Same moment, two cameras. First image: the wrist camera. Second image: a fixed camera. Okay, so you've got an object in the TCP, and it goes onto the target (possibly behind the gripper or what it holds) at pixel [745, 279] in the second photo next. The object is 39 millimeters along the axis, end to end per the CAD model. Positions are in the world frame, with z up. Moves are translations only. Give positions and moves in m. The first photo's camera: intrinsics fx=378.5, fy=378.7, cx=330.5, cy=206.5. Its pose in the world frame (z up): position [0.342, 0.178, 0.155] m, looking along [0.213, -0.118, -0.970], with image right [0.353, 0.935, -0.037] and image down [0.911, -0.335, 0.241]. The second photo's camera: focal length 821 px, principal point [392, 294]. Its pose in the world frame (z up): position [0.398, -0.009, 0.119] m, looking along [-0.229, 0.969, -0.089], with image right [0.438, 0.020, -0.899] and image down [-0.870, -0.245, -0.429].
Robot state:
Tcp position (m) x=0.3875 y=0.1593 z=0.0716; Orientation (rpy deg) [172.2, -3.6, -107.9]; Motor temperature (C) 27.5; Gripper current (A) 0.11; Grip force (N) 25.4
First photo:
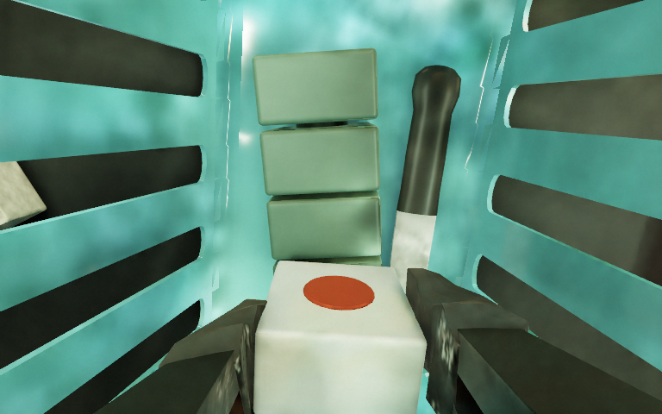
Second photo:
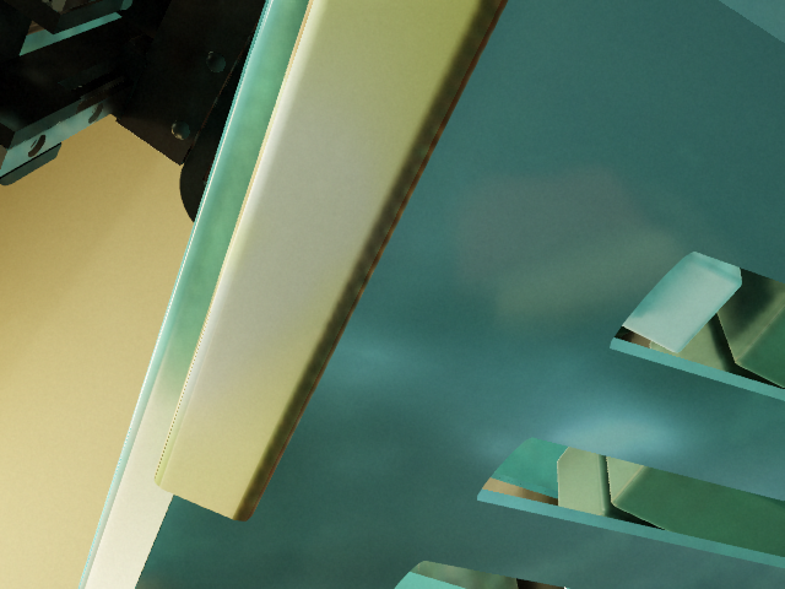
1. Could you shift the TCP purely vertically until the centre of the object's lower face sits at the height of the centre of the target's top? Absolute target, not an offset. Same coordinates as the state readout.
x=0.3875 y=0.1593 z=0.0649
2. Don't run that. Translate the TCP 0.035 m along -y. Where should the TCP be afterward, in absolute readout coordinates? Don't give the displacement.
x=0.3875 y=0.1243 z=0.0716
